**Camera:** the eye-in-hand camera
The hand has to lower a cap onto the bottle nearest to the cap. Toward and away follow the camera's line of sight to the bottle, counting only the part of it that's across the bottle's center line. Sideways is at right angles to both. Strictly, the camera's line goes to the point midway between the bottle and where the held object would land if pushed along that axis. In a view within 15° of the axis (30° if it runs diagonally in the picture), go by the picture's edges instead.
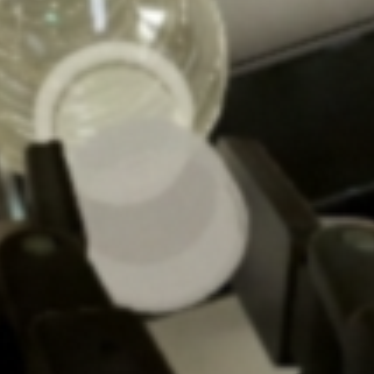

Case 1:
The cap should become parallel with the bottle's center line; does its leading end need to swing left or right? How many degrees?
0 degrees
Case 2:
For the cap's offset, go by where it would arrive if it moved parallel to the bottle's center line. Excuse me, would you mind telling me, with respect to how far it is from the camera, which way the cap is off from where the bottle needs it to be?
Too far from the camera
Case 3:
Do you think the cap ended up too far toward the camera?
No
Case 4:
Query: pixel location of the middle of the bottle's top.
(125, 147)
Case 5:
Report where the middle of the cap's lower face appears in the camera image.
(143, 197)
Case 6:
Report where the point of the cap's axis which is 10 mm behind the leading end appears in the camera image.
(154, 225)
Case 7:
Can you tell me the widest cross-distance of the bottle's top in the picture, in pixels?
130 px
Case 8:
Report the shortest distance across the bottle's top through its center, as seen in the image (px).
117 px
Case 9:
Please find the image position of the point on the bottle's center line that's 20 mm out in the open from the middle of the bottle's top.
(144, 194)
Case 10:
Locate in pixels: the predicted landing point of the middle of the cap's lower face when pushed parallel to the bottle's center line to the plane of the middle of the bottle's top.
(127, 157)
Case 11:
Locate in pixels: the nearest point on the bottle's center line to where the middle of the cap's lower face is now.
(140, 186)
